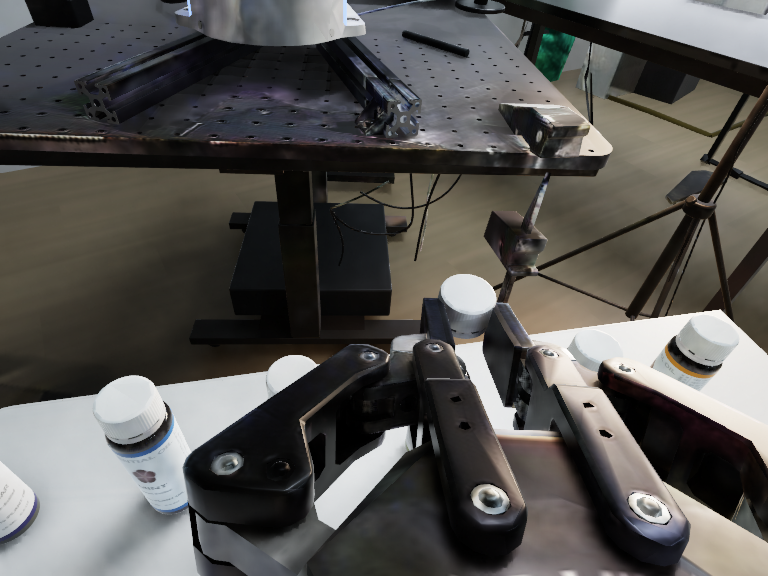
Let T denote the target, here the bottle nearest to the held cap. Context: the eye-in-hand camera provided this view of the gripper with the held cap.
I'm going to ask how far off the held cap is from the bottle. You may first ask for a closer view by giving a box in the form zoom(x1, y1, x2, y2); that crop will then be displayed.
zoom(360, 260, 520, 420)
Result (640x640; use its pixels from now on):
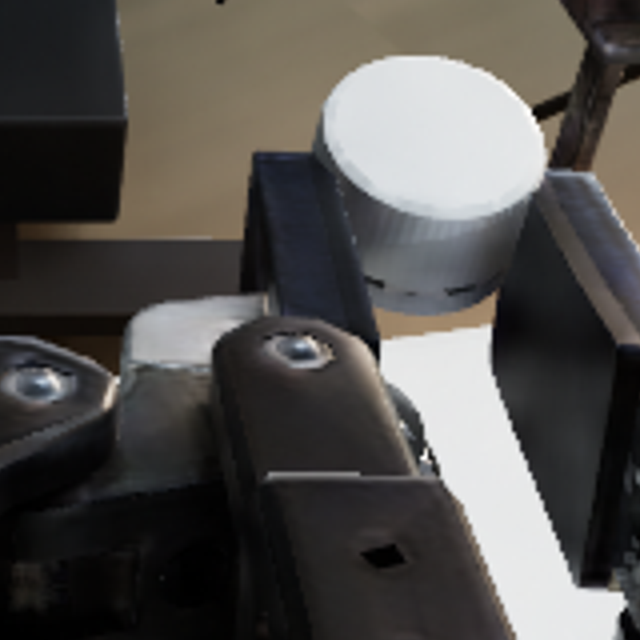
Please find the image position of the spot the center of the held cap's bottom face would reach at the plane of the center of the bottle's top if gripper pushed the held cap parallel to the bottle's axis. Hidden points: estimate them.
[358, 411]
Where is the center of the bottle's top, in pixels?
[350, 426]
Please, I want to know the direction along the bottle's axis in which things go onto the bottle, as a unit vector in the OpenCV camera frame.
[-0.06, 0.73, 0.68]
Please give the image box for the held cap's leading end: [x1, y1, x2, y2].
[297, 146, 516, 316]
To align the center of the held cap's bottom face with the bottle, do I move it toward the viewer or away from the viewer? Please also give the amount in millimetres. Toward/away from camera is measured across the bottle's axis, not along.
2 mm toward
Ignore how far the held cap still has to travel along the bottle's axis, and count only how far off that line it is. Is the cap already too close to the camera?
No
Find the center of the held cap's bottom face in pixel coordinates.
[406, 228]
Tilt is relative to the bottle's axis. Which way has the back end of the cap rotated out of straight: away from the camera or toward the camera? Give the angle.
Toward the camera, 4°
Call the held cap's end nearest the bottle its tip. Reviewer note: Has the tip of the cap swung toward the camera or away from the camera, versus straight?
The tip has swung 4° away from the camera.
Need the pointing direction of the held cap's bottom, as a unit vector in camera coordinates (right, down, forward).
[-0.05, 0.68, 0.73]
